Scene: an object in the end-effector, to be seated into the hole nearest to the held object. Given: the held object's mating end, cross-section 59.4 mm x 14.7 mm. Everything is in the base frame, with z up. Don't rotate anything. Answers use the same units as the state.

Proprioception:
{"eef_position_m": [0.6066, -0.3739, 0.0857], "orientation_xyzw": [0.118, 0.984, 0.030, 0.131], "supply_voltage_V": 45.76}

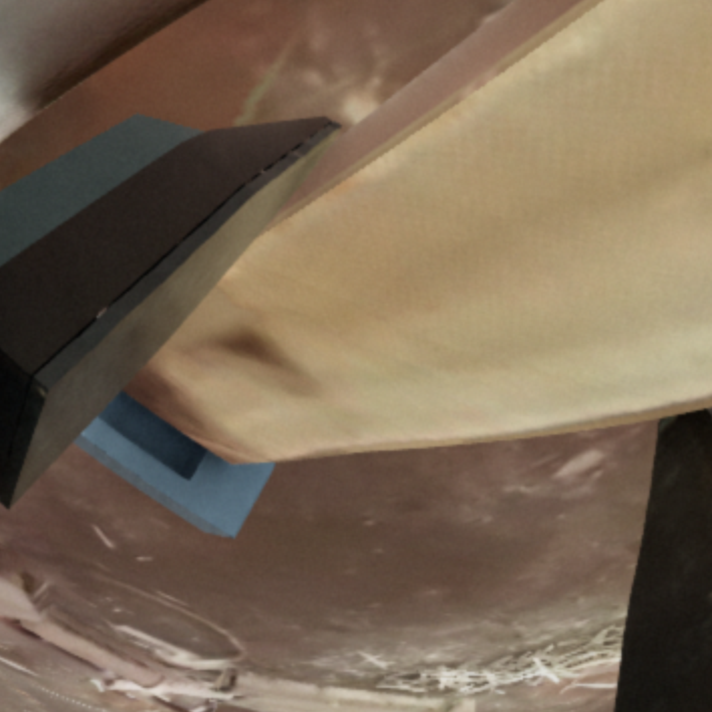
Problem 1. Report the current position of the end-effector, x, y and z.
[0.6066, -0.3739, 0.0857]
